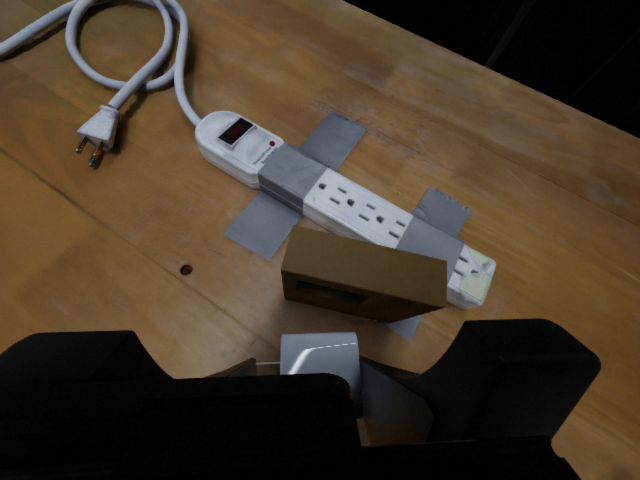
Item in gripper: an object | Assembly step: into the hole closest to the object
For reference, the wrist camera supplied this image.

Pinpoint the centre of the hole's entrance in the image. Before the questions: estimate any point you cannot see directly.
(329, 293)
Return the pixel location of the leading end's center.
(318, 333)
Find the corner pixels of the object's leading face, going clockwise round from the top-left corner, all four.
(281, 333), (355, 331), (350, 333), (284, 335)
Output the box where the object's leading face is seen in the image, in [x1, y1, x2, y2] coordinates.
[281, 331, 355, 335]
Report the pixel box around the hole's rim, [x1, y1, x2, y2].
[295, 279, 370, 305]
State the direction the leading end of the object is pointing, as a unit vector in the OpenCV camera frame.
[-0.04, -0.92, 0.40]
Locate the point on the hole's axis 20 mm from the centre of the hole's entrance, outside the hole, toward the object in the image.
(323, 327)
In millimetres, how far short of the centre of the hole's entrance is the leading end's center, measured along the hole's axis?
23 mm
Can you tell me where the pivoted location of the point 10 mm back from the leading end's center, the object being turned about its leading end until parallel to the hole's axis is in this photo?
(314, 351)
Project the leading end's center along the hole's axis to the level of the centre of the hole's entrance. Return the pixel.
(325, 294)
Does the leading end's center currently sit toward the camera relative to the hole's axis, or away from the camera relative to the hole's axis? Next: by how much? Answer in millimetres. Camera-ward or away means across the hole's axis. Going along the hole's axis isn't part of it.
Unclear from this view: probably between 1 mm toward and 11 mm away. A closer look or another angle would help.
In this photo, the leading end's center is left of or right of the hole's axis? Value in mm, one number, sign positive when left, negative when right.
2
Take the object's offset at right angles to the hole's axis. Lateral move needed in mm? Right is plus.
2 mm
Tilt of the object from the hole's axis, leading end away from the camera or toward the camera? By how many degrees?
Toward, 1°
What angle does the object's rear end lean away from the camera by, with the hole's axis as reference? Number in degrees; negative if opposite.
1
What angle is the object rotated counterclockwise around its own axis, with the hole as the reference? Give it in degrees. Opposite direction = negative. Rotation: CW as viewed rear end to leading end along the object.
3
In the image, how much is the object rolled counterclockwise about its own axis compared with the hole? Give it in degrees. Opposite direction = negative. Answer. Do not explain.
3
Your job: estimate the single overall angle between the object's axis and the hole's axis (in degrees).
14°
